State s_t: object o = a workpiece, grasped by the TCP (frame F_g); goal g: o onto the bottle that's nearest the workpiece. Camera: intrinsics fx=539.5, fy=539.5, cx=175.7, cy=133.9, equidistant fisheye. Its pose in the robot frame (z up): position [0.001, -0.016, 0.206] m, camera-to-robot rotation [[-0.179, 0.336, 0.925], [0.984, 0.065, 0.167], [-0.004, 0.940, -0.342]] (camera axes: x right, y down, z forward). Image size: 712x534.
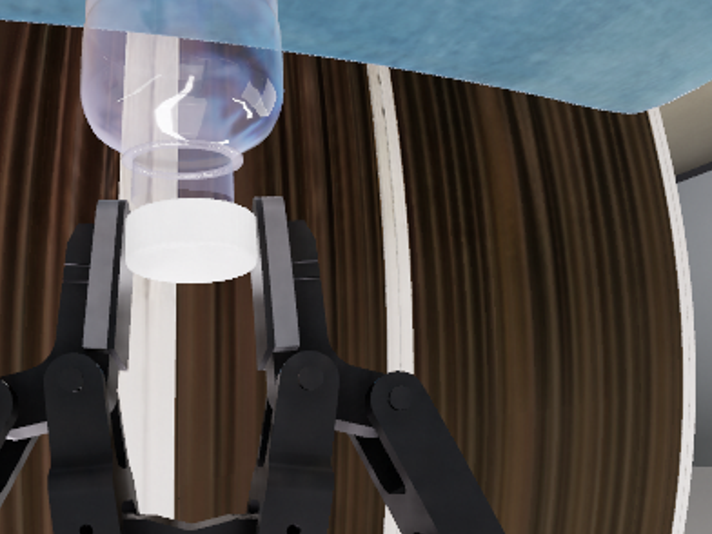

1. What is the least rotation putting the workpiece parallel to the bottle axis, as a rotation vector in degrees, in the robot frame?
[-2, 10, 0]
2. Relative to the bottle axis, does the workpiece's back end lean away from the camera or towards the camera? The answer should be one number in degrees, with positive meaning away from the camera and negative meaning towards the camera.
-10.6
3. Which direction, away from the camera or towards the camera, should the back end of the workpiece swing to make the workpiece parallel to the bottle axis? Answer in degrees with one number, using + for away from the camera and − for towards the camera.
10.6
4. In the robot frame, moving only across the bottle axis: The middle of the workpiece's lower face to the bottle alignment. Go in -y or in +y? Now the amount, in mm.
2 mm -y
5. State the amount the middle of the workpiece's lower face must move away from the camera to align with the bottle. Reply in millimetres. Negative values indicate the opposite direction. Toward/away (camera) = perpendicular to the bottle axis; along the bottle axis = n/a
2
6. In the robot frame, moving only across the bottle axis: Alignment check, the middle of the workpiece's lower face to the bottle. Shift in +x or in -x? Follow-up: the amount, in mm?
3 mm +x
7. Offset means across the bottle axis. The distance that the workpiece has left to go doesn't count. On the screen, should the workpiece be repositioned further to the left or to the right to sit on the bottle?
It should be repositioned further to the left.
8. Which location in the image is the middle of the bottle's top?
(182, 164)
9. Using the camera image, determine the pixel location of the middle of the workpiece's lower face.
(190, 223)
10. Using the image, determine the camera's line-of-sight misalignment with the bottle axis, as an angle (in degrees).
73.2
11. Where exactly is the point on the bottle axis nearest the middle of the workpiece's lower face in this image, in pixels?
(182, 225)
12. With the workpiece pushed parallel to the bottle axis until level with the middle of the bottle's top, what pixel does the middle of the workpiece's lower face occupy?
(190, 161)
